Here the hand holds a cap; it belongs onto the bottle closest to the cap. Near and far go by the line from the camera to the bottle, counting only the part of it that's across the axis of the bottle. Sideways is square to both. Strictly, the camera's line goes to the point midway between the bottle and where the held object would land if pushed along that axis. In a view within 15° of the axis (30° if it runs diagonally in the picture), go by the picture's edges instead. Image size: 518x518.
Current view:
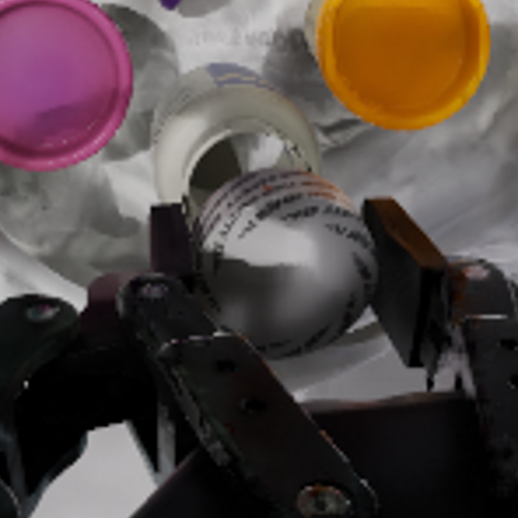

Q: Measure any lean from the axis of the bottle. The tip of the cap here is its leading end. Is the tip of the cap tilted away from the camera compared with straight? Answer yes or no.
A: no
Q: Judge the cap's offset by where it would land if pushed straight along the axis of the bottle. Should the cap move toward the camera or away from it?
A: toward
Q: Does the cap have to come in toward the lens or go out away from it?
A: in
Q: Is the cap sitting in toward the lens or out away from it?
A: out
